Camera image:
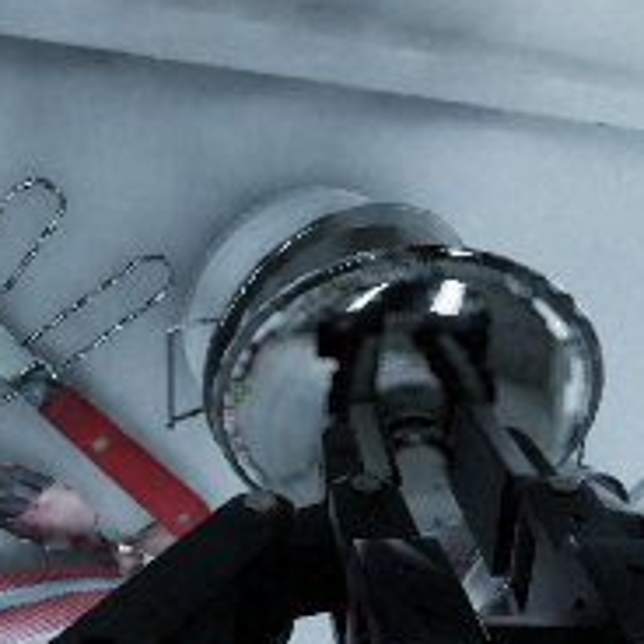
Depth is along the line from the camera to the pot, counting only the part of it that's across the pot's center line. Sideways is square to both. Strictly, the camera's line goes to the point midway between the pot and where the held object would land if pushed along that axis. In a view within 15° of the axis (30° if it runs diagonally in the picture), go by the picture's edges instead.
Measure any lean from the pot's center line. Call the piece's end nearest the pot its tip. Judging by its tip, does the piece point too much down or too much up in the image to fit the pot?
up
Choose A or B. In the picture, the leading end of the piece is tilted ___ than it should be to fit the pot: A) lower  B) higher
B
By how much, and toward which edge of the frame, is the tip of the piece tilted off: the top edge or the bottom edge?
24° toward the top edge
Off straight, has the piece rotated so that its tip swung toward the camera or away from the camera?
Away from the camera
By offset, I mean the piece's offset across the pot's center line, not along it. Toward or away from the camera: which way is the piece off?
Toward the camera
